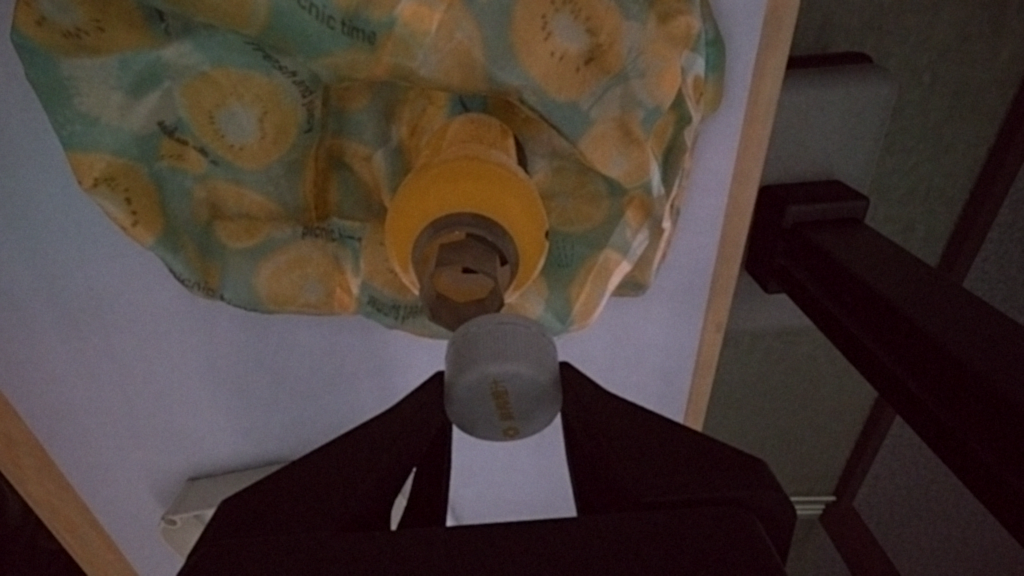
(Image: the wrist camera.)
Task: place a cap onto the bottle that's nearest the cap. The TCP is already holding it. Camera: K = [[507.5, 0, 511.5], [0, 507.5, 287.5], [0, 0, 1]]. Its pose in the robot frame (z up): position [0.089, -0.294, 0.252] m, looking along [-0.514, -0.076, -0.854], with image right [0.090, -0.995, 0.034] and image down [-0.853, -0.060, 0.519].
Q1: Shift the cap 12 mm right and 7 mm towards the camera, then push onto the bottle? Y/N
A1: No. That move goes the wrong way. Swing the cap's rear end 7° towards the camera, pivoting on its leading end. Shift the cap 12 mm left and 7 mm towards the camera. Then slide it straight on.
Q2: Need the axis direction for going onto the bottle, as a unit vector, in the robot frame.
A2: [0.00, 0.00, -1.00]
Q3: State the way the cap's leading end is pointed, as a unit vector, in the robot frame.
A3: [0.12, 0.03, -0.99]
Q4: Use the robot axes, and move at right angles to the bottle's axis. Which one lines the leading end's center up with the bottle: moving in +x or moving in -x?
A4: +x
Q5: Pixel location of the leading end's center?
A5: (501, 353)
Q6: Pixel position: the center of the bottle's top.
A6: (462, 299)
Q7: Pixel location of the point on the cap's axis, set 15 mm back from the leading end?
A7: (503, 395)
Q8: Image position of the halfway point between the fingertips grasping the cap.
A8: (504, 384)
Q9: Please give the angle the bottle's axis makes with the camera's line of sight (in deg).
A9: 33°
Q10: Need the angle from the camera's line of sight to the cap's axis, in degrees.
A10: 46°
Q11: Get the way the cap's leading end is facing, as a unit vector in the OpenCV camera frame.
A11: [-0.06, -0.62, 0.78]
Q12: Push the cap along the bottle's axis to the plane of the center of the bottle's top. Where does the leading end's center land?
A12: (500, 321)
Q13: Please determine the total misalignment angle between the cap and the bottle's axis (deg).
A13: 7°
